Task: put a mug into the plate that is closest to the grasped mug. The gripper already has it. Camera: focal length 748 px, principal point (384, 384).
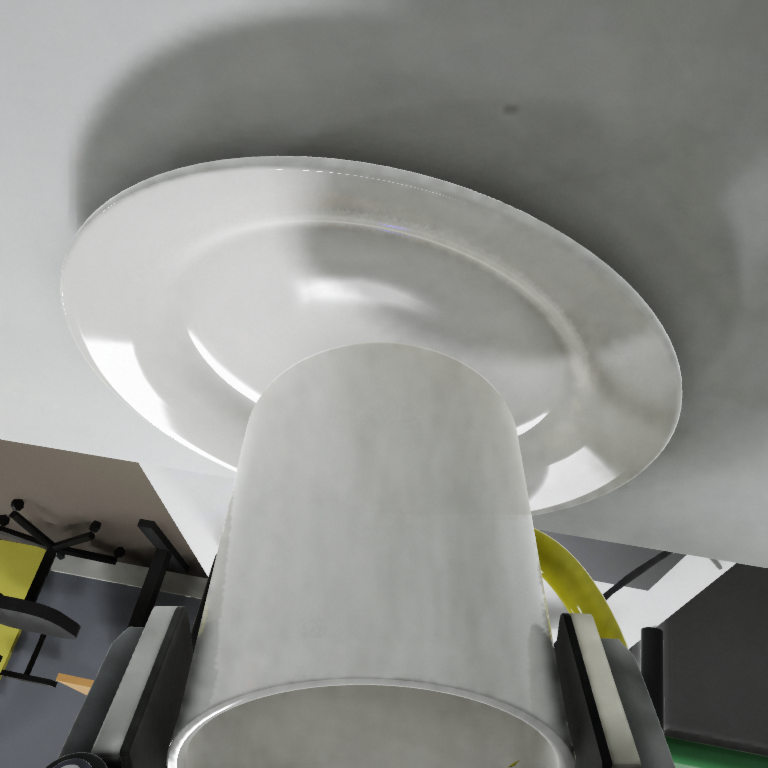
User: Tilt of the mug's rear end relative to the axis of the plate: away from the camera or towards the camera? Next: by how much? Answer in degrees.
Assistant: Towards, 20°

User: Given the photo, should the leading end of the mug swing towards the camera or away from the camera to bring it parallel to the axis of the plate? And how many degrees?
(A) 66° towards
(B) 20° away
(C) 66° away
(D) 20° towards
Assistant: D

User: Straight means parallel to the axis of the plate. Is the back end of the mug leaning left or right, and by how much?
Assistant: Right, 7°

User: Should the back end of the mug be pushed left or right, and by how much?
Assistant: Left, 7°

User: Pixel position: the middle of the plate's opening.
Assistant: (360, 399)

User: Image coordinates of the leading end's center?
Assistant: (381, 444)

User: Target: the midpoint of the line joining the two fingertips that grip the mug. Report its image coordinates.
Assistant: (377, 605)

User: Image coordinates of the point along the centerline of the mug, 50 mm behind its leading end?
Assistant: (377, 583)

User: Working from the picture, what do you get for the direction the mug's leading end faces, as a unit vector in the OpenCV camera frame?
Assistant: [0.02, -0.64, 0.77]

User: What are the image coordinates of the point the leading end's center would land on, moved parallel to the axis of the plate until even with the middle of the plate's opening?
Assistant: (390, 403)

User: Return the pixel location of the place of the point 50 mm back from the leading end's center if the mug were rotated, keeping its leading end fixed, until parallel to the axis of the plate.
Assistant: (346, 607)
